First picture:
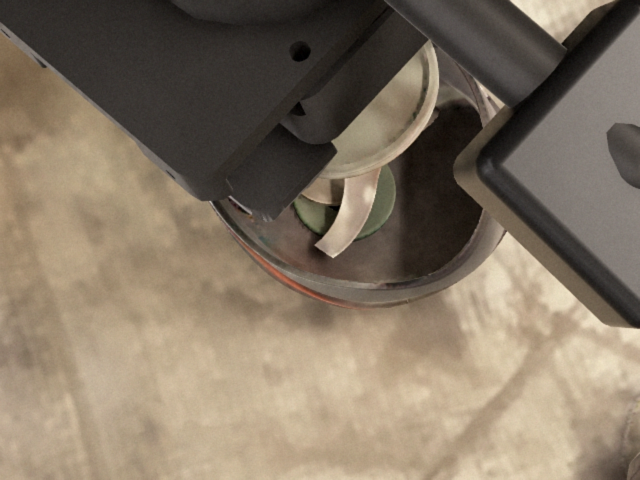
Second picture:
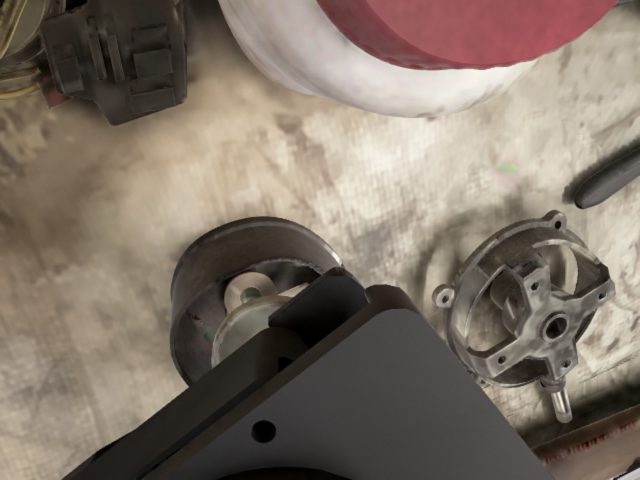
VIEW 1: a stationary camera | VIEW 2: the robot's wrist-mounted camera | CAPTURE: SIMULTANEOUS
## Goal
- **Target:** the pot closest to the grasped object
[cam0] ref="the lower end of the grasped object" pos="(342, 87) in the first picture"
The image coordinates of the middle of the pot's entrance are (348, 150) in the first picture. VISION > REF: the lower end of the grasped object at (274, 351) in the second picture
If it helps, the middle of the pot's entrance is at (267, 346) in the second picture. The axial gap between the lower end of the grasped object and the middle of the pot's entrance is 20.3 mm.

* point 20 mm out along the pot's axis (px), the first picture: (354, 124)
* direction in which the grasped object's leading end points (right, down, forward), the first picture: [0.11, 0.23, 0.97]
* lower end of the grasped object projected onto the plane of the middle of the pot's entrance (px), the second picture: (264, 325)
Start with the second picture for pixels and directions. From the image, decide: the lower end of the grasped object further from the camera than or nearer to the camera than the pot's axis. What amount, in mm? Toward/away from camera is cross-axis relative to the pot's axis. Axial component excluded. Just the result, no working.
nearer, 9.0 mm
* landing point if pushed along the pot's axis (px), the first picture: (337, 115)
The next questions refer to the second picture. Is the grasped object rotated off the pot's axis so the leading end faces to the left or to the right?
right
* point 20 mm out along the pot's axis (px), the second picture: (278, 373)
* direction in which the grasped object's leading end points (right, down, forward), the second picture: [-0.13, -0.32, 0.94]
